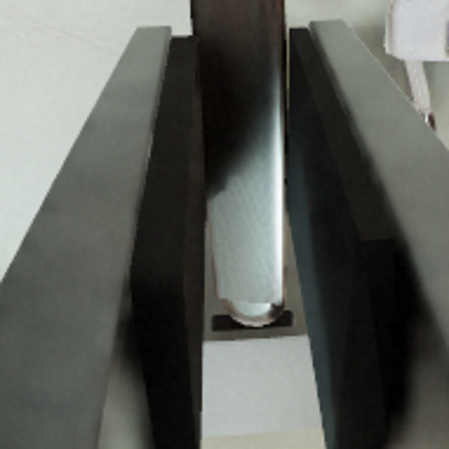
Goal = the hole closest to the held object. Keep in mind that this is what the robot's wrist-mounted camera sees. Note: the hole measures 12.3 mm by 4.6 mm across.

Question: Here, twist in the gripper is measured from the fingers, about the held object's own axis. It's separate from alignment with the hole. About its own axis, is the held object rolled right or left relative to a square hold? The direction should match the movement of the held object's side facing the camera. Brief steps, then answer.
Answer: Across its leading end, its midline runs from (229, 323) to (277, 327)
Square in the fingers, that would run from (228, 327) to (277, 323)
So it's rolled about 18° left
Final answer: left
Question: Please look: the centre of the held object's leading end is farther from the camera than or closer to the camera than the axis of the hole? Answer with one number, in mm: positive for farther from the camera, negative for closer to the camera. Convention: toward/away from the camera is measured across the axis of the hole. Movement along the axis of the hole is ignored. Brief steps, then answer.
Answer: Leading end at (252, 325), hole at (252, 320)
Gap along the axis ≈ 2.8 mm
Pushed straight in, it lands at (253, 341)
Its miss has a component of 20.8 px closer to the camera
Scale that way ≈ 3.86 px/mm
Offset = 20.8 / 3.86 = 5.4 mm
Final answer: -5.4
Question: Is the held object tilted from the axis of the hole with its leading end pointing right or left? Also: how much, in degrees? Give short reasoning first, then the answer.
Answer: Leading end at (252, 325)
30 mm back along its center line: (240, 117)
If it were straight, that would be at (244, 117)
The difference has a component of 3.6 px left
At about 8.24 px/mm, that's 3.6 / 8.24 = 0.4 mm
Its rear end leans asin(0.4 / 30) = 1° that way, so its leading end points right
Final answer: right, 1 degree
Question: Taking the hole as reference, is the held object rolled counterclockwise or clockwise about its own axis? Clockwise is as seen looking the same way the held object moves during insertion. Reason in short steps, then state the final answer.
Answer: Across its leading end, its midline runs from (229, 323) to (277, 327)
Matched to the hole, that would run from (228, 327) to (277, 323)
So it's rolled about 19° clockwise
Final answer: clockwise
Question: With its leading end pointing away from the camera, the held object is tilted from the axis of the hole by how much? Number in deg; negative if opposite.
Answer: -1
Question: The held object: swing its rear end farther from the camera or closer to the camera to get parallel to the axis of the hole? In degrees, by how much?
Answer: closer, 1 degree
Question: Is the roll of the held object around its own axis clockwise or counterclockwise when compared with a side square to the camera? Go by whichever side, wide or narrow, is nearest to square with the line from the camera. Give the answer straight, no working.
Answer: clockwise
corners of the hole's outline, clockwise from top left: (210, 314), (292, 309), (296, 325), (210, 331)
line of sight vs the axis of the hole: 56 degrees
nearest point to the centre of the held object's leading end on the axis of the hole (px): (252, 305)
